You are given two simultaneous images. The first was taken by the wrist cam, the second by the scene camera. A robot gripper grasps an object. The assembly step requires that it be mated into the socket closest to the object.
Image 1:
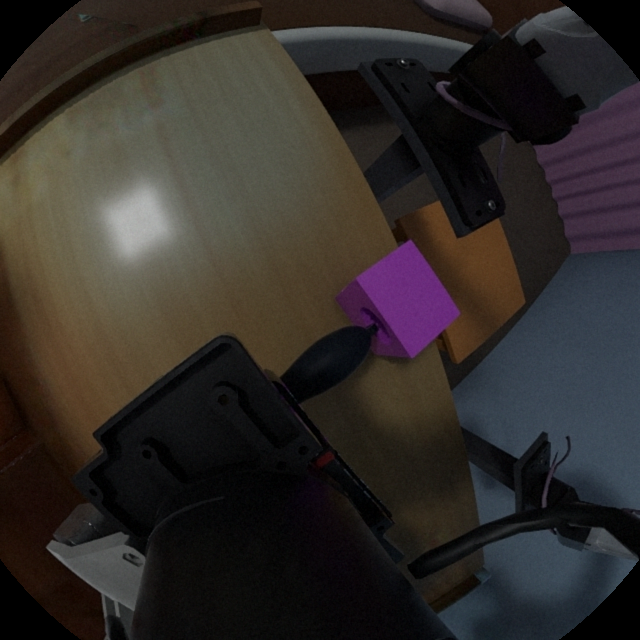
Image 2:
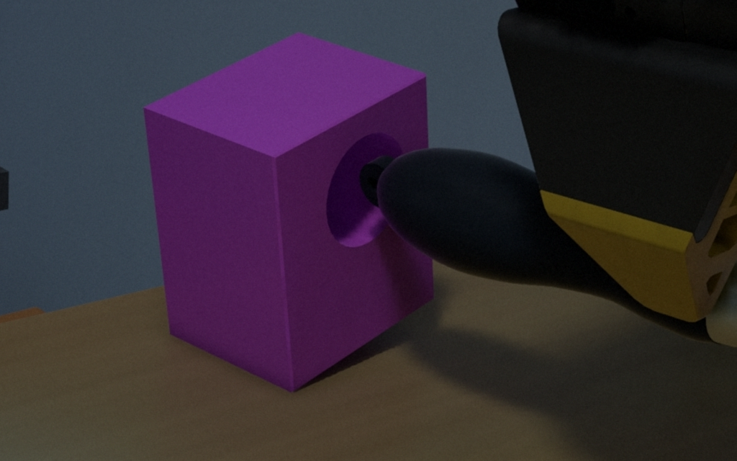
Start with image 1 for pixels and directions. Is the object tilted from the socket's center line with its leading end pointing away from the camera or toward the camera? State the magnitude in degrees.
away, 3°
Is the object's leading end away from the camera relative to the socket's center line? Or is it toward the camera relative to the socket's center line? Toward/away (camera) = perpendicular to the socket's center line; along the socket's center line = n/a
toward
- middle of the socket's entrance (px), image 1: [375, 326]
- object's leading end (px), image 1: [376, 325]
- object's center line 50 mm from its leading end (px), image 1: [310, 375]
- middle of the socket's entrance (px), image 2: [366, 190]
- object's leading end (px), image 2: [366, 176]
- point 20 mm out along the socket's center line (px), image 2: [429, 213]
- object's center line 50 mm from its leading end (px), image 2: [528, 230]
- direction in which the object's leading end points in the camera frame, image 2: [-0.74, -0.26, 0.62]
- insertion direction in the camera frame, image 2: [-0.75, -0.30, 0.59]
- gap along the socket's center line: 0.7 mm
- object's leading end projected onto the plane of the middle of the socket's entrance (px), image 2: [364, 175]
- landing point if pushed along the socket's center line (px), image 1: [377, 325]
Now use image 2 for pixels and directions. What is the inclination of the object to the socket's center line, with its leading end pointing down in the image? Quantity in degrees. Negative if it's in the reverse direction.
2
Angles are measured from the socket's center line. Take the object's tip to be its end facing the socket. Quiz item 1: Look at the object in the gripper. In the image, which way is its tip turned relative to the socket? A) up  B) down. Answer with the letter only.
B
